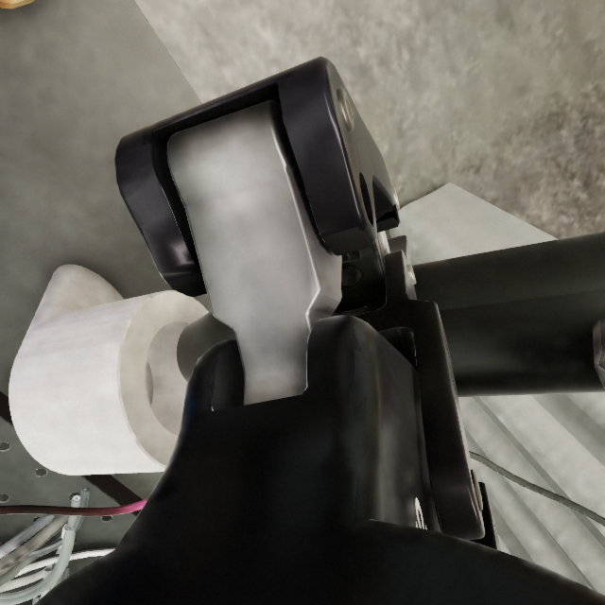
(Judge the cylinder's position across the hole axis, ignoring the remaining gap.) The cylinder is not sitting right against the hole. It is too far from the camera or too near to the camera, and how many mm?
Too far from the camera, by 7.3 mm.
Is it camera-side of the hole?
No.
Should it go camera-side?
Yes.
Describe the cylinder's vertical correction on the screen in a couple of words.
Move it down
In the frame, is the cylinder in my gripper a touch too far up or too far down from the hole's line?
up
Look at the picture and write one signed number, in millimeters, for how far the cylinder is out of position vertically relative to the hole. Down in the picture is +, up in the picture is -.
-7.7 mm
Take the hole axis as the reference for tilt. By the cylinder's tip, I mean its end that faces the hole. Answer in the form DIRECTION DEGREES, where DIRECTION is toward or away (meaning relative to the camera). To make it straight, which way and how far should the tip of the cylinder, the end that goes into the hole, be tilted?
toward 6
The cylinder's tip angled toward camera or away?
away
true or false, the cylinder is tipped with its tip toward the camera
false
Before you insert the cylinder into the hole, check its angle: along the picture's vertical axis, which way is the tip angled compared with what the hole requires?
Up
